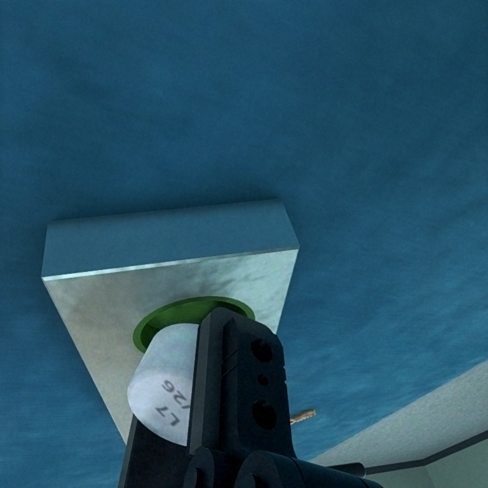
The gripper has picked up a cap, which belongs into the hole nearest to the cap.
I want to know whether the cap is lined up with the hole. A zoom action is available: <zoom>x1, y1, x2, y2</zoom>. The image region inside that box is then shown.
<zoom>100, 250, 300, 450</zoom>
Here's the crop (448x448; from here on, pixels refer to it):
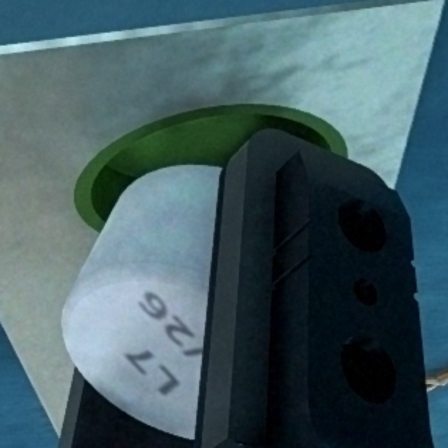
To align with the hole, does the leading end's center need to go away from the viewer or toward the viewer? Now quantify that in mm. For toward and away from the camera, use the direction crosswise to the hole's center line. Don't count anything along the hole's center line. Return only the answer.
away, 0.4 mm
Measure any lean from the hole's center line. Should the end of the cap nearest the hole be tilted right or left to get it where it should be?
left
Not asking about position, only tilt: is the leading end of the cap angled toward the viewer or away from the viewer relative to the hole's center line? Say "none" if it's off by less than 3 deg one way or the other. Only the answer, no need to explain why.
away
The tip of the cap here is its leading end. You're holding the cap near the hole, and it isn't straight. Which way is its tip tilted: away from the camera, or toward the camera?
away
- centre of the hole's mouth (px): (215, 183)
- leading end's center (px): (224, 254)
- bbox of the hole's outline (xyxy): [90, 114, 332, 241]
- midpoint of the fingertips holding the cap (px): (230, 277)
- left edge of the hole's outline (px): (92, 206)
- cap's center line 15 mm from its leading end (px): (185, 347)
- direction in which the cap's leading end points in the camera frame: [0.23, -0.51, 0.83]
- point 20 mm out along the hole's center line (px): (237, 319)
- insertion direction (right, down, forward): [-0.22, -0.74, 0.63]
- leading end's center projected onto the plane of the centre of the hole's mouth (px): (212, 182)
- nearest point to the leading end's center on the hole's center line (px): (227, 255)
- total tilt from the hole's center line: 31 deg
